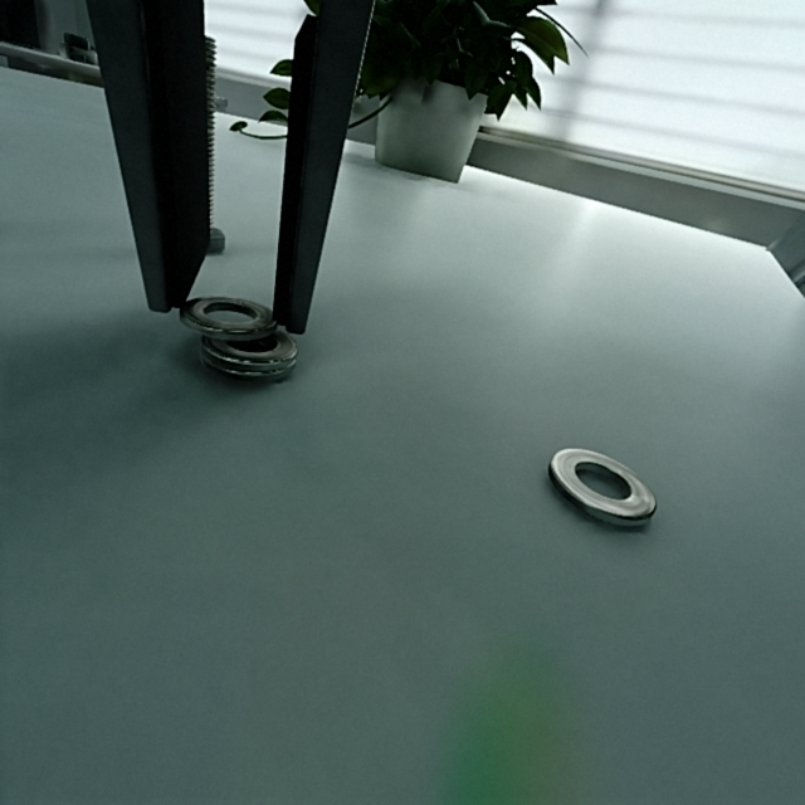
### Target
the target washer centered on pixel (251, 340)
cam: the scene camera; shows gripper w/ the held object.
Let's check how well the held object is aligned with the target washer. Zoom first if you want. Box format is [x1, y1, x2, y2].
[110, 200, 360, 450]
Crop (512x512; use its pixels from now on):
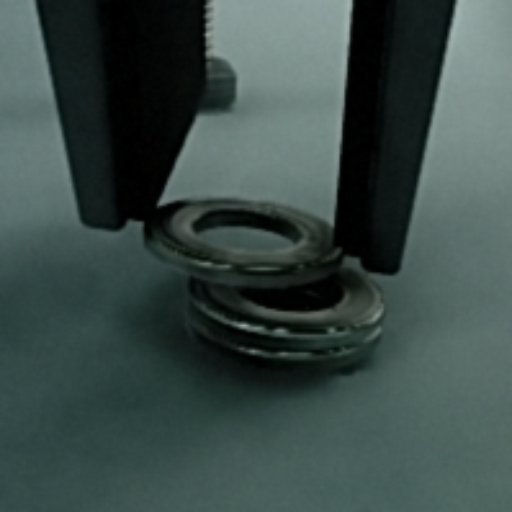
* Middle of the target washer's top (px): (290, 287)
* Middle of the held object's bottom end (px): (246, 247)
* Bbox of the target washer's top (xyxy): [187, 249, 386, 332]
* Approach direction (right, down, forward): [-0.22, 0.85, 0.48]
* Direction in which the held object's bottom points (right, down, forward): [-0.22, 0.84, 0.49]
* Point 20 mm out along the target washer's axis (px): (303, 92)
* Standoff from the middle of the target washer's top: 2 mm
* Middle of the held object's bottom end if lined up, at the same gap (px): (291, 269)
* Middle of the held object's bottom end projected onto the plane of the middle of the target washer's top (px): (245, 265)
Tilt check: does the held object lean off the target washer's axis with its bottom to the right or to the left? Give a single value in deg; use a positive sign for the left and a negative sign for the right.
0.1
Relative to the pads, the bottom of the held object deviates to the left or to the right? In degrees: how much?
Hard to tell from this view: somewhere between 4.0 degrees left and 26.0 degrees right. A closer look or another angle would help.
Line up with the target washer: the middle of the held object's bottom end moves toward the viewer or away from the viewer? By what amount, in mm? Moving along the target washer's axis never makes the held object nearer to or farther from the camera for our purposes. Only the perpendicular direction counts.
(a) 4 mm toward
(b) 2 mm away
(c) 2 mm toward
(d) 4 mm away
a
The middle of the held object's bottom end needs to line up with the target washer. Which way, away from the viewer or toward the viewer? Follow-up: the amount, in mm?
Toward, 4 mm
